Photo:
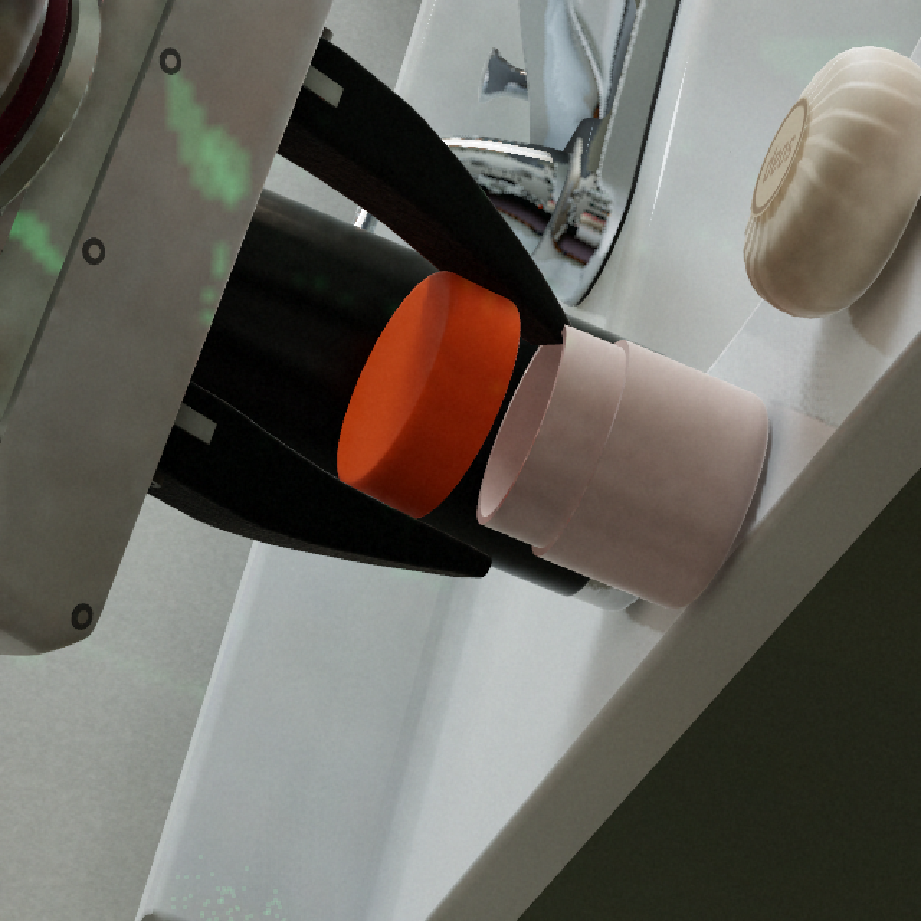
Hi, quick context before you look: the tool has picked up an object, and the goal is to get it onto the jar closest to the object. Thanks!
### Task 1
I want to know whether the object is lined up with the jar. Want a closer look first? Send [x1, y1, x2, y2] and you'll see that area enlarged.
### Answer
[300, 270, 710, 680]
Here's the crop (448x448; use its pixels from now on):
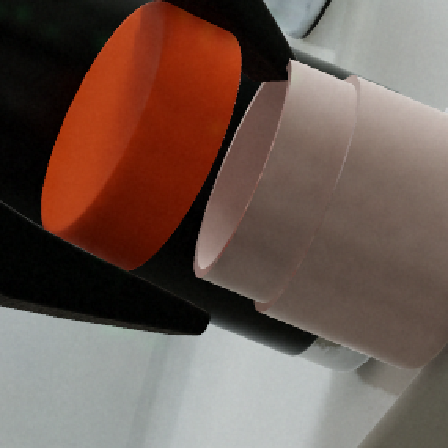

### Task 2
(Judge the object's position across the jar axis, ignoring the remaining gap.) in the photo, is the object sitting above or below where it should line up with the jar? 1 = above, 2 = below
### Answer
2

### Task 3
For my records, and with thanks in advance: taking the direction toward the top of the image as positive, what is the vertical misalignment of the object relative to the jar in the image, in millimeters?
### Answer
-2.4 mm

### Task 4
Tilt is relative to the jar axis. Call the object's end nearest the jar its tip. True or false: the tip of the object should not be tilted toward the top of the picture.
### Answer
False

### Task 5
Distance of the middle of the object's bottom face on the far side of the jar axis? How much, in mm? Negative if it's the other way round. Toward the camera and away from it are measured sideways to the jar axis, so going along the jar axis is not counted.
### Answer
-9.2

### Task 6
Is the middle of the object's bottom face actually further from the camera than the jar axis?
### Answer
No

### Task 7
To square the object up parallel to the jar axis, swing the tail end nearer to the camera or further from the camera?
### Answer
Further

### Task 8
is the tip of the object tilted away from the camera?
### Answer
yes
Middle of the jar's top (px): (242, 167)
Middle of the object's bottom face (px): (174, 151)
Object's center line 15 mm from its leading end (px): (112, 122)
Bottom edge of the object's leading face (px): (119, 270)
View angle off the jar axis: 80°
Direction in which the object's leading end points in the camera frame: [0.86, 0.40, 0.30]
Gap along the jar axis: 16.1 mm
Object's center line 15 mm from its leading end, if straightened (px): (109, 124)
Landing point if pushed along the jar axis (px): (245, 180)
